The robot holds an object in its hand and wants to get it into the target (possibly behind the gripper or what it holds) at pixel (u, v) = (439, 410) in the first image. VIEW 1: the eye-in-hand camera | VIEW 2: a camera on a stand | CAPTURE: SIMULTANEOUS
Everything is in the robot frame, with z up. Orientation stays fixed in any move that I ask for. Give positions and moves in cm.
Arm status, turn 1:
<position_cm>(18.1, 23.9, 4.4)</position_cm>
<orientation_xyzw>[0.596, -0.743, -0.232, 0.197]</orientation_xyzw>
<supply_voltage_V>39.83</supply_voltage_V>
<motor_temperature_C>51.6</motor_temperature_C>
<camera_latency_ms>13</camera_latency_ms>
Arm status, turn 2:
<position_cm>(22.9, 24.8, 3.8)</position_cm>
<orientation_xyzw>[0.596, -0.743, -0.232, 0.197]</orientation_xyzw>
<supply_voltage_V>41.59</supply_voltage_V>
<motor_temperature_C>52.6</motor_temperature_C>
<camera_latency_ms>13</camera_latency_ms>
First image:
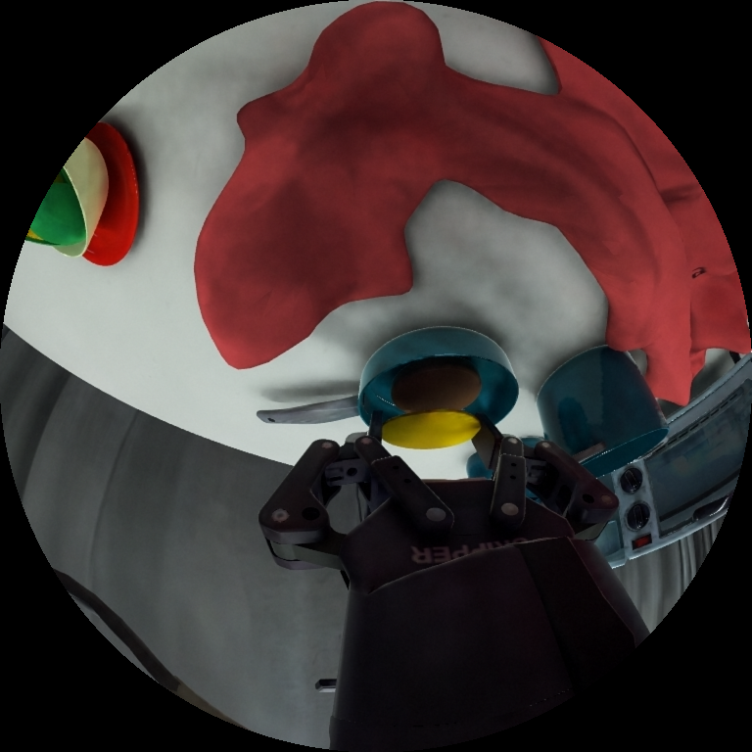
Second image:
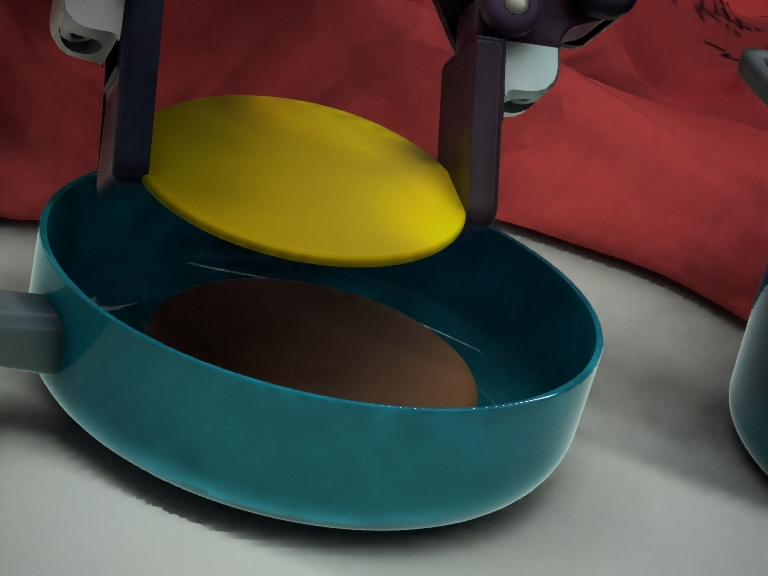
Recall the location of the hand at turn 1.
(18.1, 23.9, 4.4)
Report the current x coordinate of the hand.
22.9 cm
